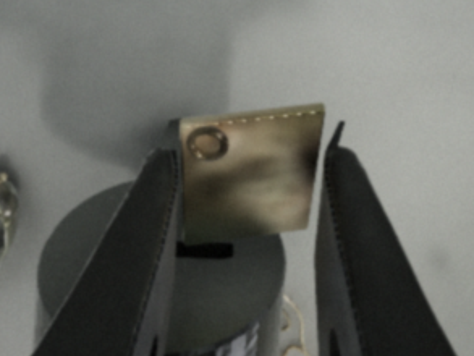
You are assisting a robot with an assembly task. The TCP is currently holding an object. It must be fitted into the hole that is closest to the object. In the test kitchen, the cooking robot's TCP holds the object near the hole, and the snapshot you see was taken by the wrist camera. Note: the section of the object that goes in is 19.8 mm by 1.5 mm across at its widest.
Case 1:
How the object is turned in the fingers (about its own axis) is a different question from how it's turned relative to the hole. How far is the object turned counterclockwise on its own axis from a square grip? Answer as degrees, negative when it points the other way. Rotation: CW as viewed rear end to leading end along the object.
10
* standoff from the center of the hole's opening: 7 mm

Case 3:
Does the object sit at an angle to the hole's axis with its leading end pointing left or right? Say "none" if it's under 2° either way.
right

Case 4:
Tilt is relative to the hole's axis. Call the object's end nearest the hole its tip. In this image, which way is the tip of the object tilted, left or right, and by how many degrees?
Right, 5 degrees
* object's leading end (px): (246, 234)

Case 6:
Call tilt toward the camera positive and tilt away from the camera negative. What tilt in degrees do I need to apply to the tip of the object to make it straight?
+28°

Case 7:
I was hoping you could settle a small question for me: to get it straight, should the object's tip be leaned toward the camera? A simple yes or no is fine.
Yes
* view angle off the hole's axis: 53°

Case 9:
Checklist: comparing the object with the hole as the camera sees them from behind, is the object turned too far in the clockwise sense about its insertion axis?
No
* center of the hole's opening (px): (166, 248)

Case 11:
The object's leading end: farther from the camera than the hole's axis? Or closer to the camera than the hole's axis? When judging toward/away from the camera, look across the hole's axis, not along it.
closer

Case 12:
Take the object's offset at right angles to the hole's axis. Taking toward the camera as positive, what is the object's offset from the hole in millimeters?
6 mm
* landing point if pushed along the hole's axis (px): (243, 280)

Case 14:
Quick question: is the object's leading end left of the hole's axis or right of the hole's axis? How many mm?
12 mm right

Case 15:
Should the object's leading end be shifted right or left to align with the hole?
left
